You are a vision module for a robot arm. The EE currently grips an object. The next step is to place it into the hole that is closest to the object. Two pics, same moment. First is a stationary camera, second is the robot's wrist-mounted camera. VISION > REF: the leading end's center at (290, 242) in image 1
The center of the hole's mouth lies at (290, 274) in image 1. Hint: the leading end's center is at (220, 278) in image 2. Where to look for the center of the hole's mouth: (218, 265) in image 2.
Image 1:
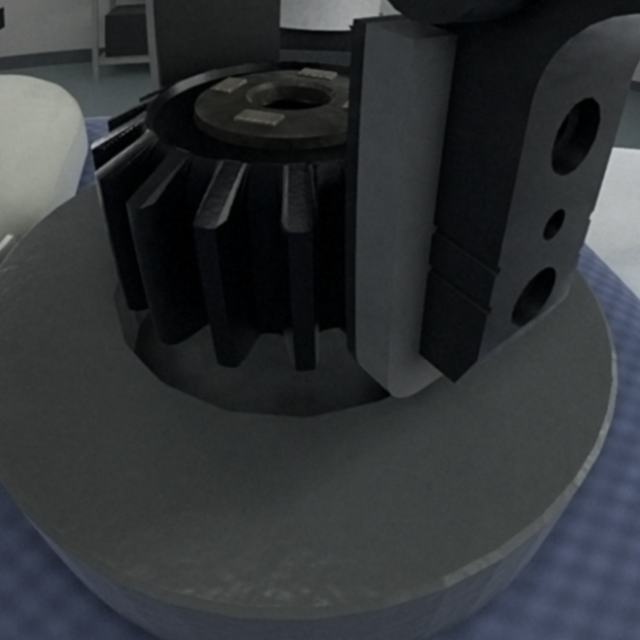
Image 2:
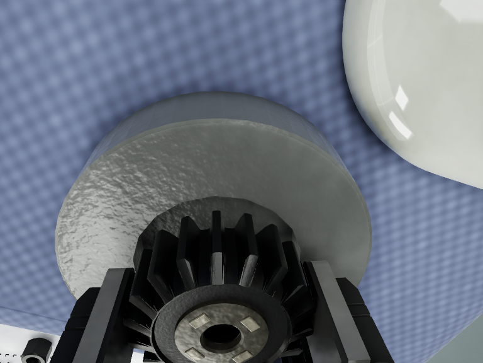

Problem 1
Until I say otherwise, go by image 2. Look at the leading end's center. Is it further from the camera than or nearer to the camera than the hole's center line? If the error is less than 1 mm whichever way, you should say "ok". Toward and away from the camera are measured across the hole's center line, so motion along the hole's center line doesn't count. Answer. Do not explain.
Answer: ok
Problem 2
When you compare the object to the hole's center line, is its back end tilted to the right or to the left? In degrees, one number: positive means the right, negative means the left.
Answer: 0
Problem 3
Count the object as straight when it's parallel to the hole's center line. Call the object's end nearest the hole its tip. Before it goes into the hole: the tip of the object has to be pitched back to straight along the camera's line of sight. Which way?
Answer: Toward the lens
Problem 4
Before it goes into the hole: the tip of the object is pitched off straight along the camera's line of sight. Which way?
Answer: Away from the lens
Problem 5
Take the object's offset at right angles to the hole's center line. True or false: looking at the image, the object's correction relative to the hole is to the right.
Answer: False
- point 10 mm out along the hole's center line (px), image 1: (291, 217)
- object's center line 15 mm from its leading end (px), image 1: (289, 148)
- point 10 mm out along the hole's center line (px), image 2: (218, 288)
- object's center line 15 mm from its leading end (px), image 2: (221, 316)
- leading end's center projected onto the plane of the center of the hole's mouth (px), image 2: (220, 266)
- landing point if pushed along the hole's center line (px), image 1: (290, 271)
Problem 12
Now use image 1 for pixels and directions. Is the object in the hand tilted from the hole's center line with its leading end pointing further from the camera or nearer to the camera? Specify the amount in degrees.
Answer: 1° further
